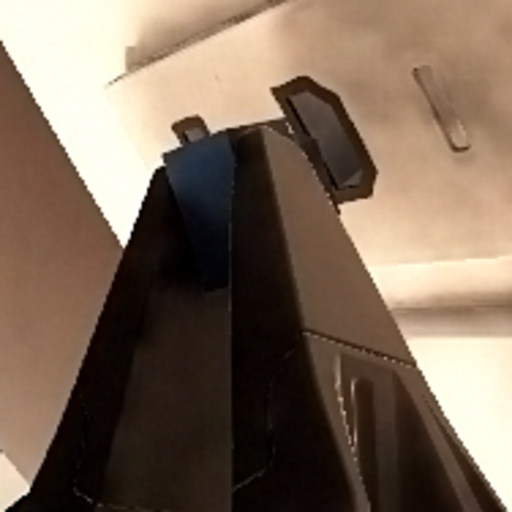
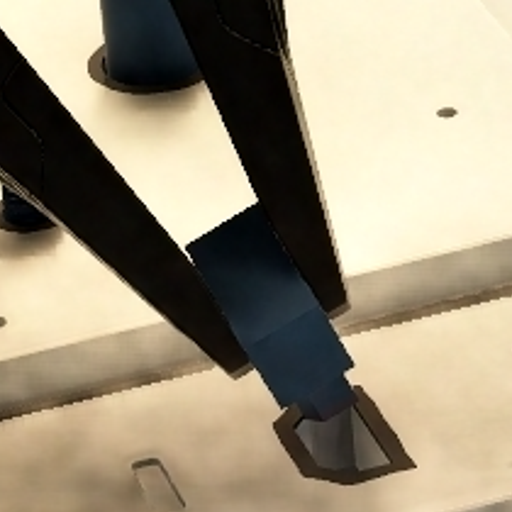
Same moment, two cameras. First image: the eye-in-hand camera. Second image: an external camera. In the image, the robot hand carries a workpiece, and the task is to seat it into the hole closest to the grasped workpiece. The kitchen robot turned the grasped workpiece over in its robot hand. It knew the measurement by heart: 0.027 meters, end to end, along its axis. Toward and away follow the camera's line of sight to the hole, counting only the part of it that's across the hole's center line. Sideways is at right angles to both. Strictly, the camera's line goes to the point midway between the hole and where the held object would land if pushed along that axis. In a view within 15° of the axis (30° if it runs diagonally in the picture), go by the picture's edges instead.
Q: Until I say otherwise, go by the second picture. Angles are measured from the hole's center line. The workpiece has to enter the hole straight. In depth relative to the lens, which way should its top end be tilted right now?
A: Away from the lens

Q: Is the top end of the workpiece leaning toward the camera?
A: Yes

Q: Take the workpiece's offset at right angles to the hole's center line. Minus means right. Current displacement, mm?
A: 3.0 mm

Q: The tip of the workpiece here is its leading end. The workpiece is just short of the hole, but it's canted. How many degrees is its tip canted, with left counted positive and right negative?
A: -16°

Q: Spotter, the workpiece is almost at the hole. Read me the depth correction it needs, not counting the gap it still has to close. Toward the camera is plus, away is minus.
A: +2.2 mm

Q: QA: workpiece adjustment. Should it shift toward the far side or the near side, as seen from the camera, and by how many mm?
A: Near side, 2.2 mm

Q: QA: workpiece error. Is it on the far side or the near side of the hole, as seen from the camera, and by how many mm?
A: Far side, 2.2 mm
